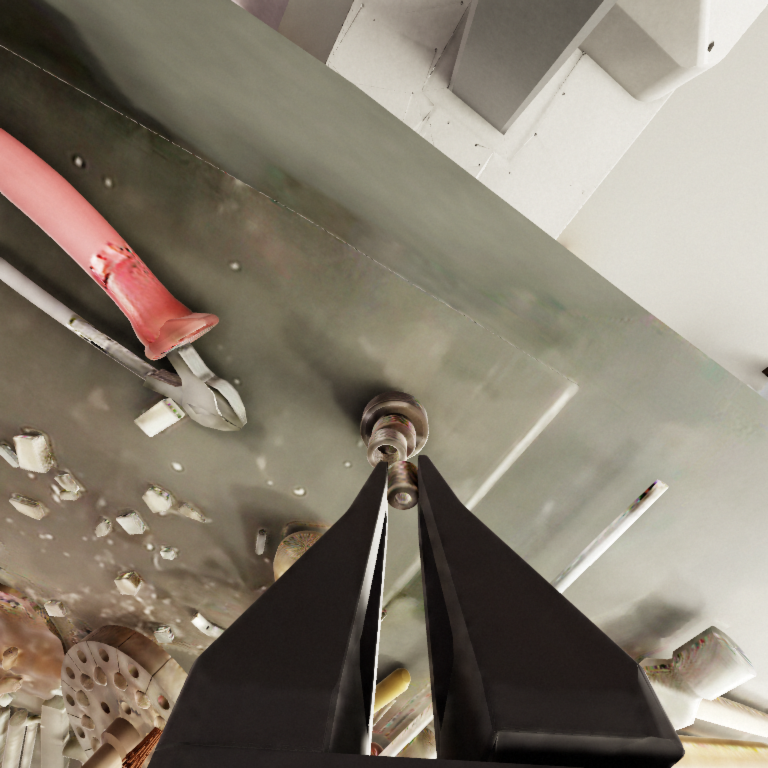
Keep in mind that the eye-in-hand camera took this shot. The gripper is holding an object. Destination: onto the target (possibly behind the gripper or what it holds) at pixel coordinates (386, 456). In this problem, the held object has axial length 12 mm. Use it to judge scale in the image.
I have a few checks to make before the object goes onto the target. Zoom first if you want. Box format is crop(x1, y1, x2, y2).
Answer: crop(340, 410, 480, 550)
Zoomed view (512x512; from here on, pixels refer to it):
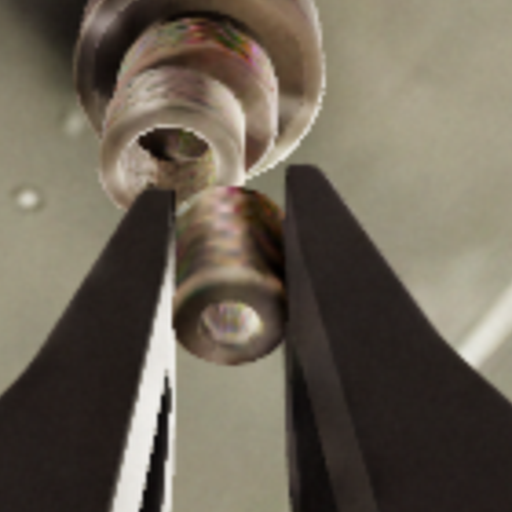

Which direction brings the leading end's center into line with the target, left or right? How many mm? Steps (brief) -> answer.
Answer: Leading end at [229, 225], target at [171, 170]
Gap along the axis ≈ 12.3 mm
Pushed straight on, it lands at [230, 154]
Its miss has a component of 58.1 px right
Scale that way ≈ 9.42 px/mm
Offset = 58.1 / 9.42 = 6.2 mm
Answer: 6.2 mm left

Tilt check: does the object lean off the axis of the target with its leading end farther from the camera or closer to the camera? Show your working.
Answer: Leading end at [229, 225]
10 mm back along its center line: [230, 305]
If it were straight, that would be at [228, 294]
The difference has a component of 10.8 px farther from the camera
At about 9.08 px/mm, that's 10.8 / 9.08 = 1.2 mm
Its rear end leans asin(1.2 / 10) = 7° that way, so its leading end points closer to the camera
Answer: Closer

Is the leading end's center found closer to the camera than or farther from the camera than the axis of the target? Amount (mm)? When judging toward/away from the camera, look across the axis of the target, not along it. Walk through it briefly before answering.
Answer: Leading end at [229, 225], target at [171, 170]
Gap along the axis ≈ 12.3 mm
Pushed straight on, it lands at [230, 154]
Its miss has a component of 19.6 px closer to the camera
Scale that way ≈ 8.0 px/mm
Offset = 19.6 / 8.0 = 2.4 mm
Answer: 2.4 mm closer

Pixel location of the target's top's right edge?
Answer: [246, 174]

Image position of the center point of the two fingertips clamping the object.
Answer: [229, 226]

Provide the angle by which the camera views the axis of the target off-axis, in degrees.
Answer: 34

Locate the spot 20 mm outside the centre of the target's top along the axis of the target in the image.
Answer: [160, 295]

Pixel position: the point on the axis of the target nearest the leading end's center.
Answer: [164, 242]
